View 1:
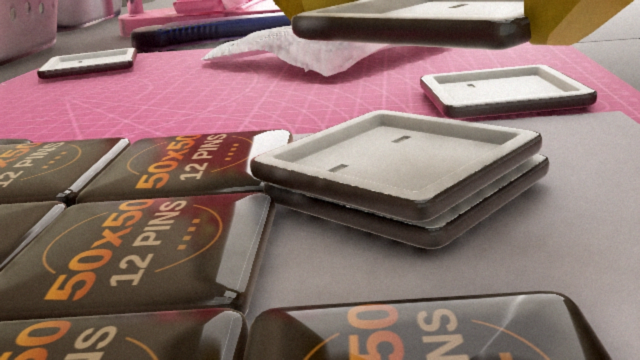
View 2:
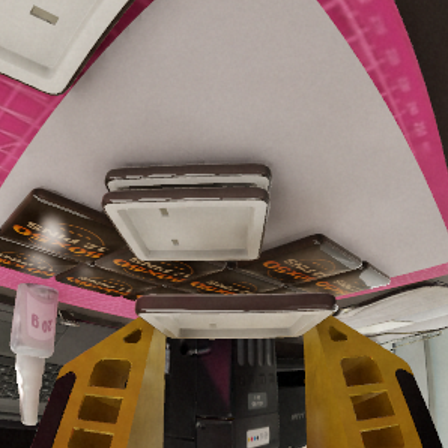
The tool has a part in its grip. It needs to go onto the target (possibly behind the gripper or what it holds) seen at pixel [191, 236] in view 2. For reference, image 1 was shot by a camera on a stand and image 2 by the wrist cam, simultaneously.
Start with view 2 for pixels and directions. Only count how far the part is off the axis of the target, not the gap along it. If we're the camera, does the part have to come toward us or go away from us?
away from us
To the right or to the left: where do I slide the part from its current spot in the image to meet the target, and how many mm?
To the left, 14.3 mm
